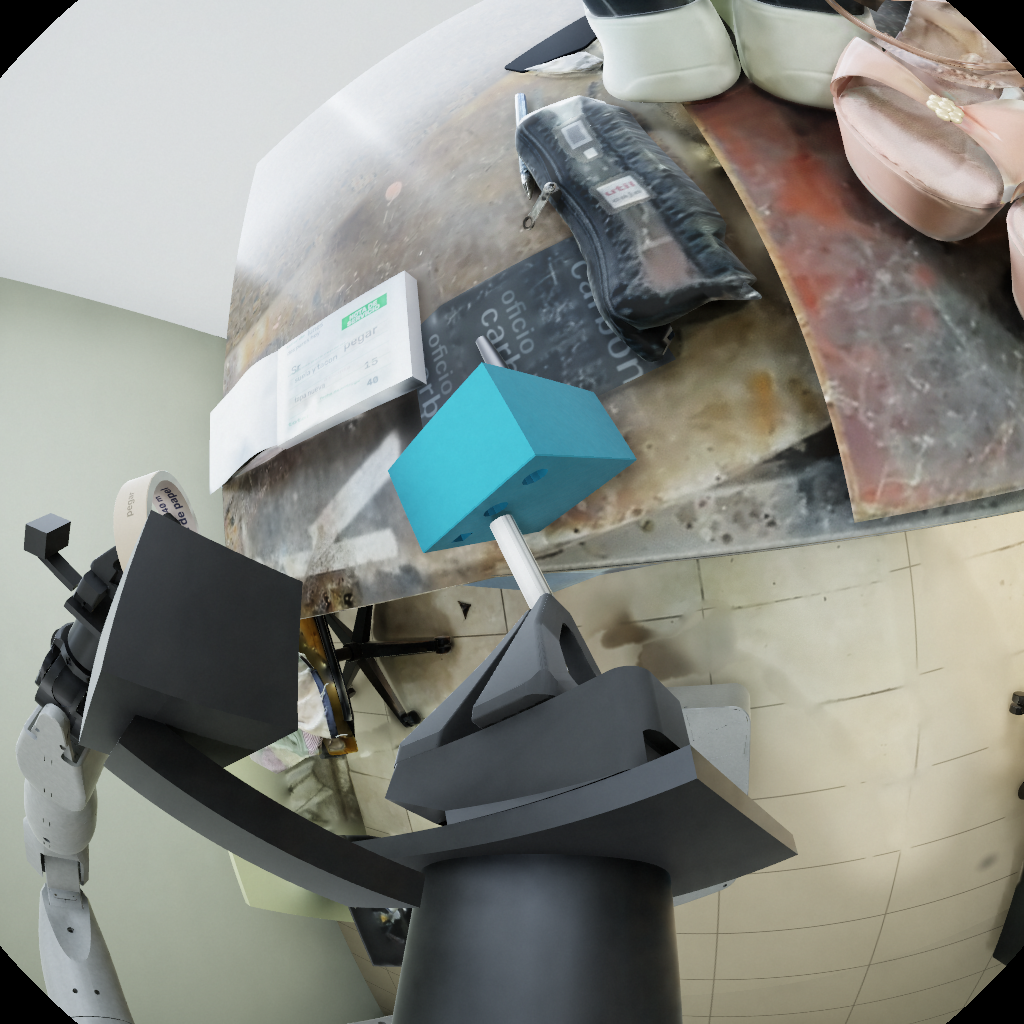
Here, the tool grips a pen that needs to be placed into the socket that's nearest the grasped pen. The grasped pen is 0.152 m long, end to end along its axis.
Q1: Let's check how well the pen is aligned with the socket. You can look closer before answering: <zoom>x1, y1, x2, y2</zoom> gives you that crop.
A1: <zoom>450, 460, 570, 580</zoom>
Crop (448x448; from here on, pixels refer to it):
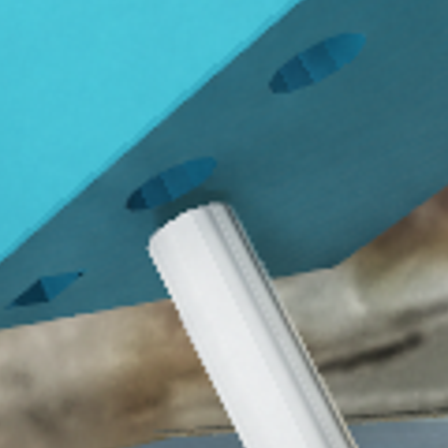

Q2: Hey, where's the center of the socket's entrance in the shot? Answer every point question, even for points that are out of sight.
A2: x=171, y=184

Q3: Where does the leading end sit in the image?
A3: x=191, y=229

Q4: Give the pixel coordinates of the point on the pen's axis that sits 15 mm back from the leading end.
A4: x=252, y=350

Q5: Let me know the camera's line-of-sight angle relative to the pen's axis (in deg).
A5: 68.4

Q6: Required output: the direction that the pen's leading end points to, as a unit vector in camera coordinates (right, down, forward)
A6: [-0.43, -0.82, 0.38]

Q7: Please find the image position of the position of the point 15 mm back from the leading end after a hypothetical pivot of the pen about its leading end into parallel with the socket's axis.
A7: x=254, y=353

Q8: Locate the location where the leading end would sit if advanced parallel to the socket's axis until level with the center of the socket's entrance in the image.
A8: x=171, y=190

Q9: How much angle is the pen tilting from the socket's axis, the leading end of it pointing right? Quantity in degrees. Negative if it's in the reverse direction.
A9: 0.3

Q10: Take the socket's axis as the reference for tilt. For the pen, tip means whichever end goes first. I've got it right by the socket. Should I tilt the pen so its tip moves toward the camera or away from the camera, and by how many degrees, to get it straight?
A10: Tip toward the camera, 6.2°

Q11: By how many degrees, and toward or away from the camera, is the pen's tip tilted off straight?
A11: 6.2 degrees, away from the camera.

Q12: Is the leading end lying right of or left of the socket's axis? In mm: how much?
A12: 0.3 mm left
